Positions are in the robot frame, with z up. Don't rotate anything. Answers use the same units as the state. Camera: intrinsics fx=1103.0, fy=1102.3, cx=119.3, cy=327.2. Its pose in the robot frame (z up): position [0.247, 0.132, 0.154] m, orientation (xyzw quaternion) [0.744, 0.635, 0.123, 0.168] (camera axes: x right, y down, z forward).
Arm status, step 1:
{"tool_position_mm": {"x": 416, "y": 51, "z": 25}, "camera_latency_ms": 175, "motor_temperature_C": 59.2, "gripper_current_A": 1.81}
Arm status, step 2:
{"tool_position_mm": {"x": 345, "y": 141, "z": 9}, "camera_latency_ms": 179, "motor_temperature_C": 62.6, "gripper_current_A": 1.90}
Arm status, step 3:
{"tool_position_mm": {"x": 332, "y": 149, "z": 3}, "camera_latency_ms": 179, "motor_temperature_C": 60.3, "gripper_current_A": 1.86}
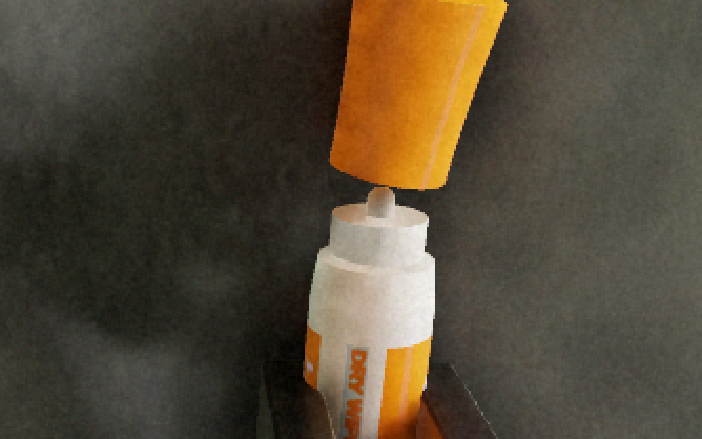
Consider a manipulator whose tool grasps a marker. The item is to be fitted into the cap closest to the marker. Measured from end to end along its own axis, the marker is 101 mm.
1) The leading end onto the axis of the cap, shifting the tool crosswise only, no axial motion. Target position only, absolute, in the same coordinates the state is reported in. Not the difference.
{"x": 332, "y": 149, "z": 3}

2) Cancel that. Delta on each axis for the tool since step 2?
{"x": -13, "y": 8, "z": -6}

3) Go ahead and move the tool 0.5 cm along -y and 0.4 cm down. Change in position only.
{"x": 0, "y": -5, "z": -4}
